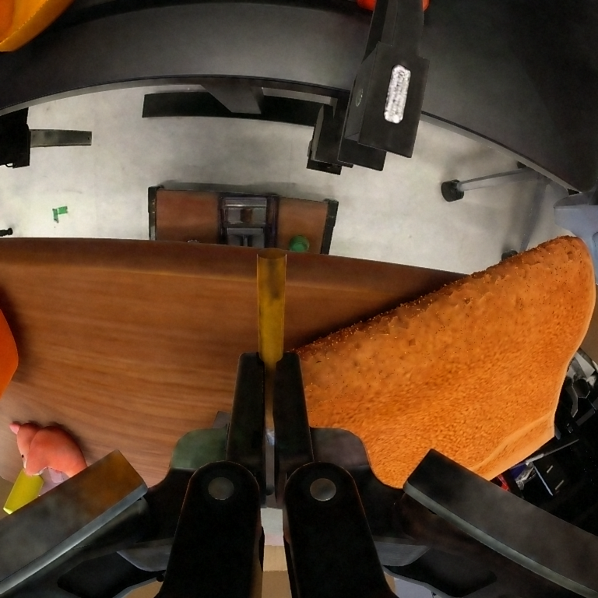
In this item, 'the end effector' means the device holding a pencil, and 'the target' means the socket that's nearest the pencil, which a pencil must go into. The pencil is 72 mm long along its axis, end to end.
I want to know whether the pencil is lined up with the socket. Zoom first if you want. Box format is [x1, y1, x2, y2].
[190, 370, 330, 510]
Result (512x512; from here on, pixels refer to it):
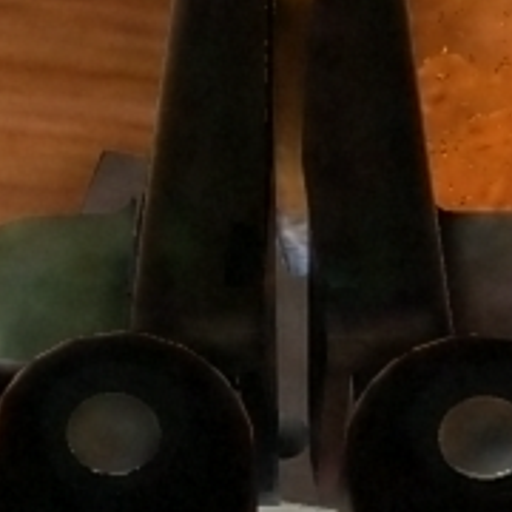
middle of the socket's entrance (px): (280, 435)
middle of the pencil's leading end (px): (299, 261)
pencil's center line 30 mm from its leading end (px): (295, 64)
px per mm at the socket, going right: 8.4
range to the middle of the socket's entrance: 13.9 cm
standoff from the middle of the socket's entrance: 33.2 mm
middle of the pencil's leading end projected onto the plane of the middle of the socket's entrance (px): (282, 411)
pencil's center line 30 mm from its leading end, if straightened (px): (324, 49)

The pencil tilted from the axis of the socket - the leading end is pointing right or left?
right

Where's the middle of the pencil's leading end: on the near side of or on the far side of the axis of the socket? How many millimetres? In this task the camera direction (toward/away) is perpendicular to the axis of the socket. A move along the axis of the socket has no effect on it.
far side, 3.5 mm

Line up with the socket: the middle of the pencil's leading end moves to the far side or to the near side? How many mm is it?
near side, 3.5 mm

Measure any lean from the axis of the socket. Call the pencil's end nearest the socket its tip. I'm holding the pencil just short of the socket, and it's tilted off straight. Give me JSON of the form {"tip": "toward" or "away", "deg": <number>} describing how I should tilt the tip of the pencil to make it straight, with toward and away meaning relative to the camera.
{"tip": "toward", "deg": 4.0}
